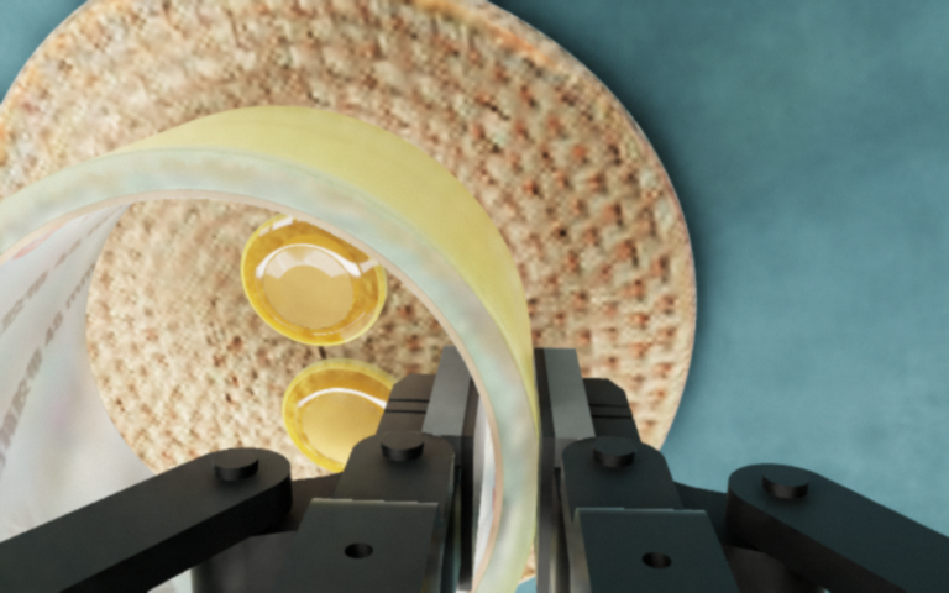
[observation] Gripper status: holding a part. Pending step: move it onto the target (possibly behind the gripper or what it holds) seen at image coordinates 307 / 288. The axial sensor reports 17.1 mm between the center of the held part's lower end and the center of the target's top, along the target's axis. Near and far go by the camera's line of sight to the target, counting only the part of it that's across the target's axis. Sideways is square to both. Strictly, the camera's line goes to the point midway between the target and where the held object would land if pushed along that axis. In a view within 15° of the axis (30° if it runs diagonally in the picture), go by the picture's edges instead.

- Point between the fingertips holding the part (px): (507, 421)
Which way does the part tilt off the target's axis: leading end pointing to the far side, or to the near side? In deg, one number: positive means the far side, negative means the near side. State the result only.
13.6
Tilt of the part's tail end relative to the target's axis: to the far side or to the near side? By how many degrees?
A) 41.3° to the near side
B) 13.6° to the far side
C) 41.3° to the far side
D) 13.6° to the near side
D
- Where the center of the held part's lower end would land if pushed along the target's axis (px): (318, 304)
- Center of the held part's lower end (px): (291, 348)
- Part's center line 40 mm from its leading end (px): (235, 439)
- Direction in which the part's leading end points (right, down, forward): [0.03, -0.29, 0.96]
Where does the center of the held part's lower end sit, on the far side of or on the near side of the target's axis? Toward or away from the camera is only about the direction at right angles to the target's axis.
Far side
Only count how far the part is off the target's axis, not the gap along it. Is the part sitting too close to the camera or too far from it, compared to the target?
Too far
